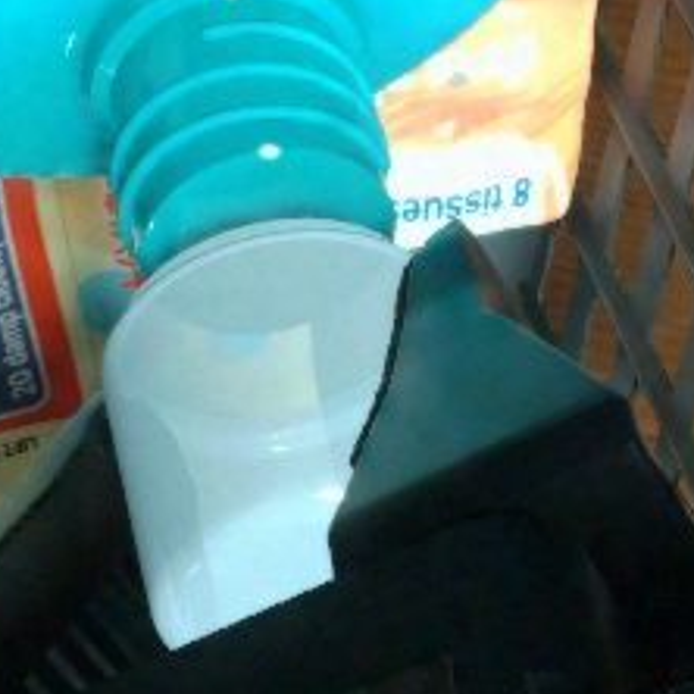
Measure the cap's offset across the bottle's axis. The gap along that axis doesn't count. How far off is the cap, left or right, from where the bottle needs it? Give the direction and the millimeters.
1.6 mm left
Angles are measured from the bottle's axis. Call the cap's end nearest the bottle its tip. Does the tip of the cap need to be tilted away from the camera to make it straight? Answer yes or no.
yes
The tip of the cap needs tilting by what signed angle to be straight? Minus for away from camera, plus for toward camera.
-3°
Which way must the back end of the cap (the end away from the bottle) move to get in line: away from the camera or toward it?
Toward it
